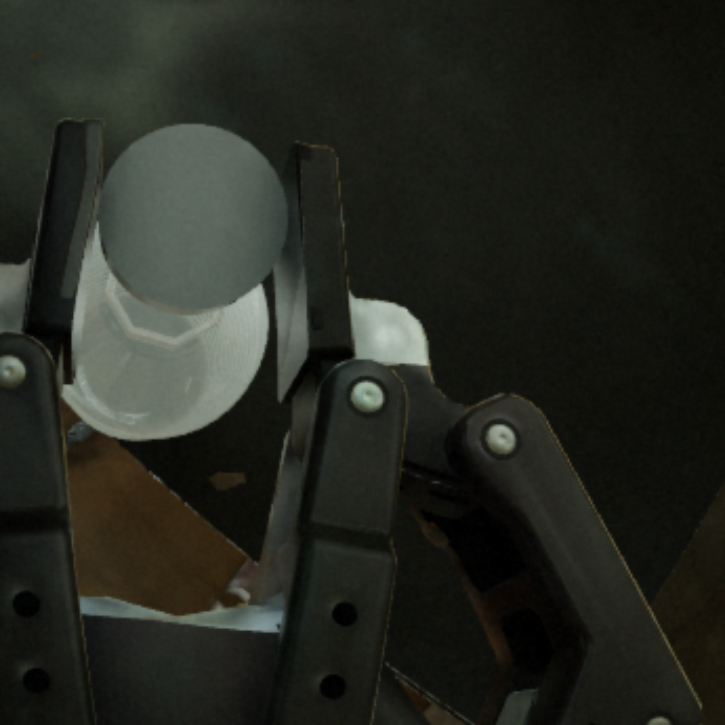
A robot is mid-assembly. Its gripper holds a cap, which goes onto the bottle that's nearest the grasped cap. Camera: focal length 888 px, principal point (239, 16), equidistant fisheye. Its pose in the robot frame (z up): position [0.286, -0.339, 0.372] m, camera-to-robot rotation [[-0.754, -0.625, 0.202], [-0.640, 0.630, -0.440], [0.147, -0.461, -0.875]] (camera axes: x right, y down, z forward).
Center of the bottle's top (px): (167, 284)
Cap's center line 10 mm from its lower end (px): (192, 216)
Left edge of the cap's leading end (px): (98, 223)
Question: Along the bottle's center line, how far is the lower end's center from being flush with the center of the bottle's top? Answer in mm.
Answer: Can't tell exactly when looking along the axis: about 14 to 33 mm. A side view would help.
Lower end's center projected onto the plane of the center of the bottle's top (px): (173, 263)
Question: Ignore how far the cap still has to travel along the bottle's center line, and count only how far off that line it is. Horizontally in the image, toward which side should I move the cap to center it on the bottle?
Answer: The left.
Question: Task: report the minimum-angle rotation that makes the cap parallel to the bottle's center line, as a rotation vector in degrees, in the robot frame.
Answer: [3, 2, 0]
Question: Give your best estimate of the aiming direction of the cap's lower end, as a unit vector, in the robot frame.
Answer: [0.04, -0.06, -1.00]
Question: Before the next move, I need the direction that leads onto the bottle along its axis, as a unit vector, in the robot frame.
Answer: [0.00, 0.00, -1.00]
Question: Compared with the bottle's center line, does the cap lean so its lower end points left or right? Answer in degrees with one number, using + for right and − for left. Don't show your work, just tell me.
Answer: 0
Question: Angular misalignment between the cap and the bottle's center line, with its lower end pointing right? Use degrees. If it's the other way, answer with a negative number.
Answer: 0
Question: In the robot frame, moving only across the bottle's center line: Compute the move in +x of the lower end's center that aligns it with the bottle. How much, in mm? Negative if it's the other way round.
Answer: -2
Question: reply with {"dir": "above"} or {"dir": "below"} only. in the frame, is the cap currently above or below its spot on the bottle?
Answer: {"dir": "above"}
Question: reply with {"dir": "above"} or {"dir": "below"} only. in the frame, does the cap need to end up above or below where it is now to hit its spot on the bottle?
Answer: {"dir": "below"}
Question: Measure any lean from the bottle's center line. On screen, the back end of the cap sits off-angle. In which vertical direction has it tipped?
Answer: Down
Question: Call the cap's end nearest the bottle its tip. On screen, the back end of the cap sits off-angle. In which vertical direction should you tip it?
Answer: Up
